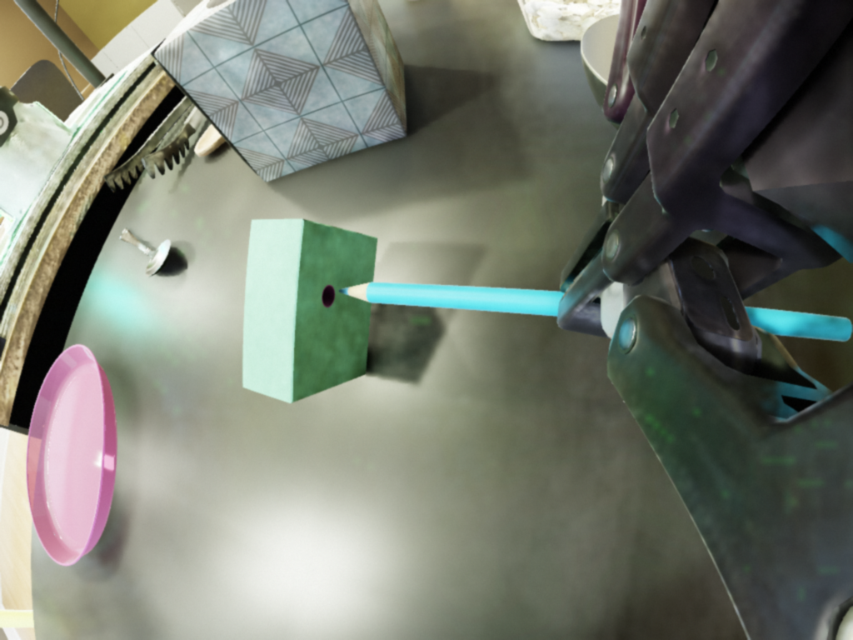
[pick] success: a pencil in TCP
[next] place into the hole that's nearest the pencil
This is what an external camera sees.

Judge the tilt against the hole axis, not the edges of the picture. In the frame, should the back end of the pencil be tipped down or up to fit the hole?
down

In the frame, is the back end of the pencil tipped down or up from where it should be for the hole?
up

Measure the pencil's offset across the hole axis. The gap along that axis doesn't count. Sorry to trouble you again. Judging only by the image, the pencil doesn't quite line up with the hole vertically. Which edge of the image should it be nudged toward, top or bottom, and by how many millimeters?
Bottom, 2 mm

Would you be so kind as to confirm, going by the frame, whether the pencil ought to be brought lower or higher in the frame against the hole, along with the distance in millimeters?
Lower, 2 mm

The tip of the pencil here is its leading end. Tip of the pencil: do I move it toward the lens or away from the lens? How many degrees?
Toward the lens, 5°

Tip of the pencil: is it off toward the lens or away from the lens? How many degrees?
Away from the lens, 5°

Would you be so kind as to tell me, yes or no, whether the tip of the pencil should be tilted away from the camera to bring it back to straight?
No
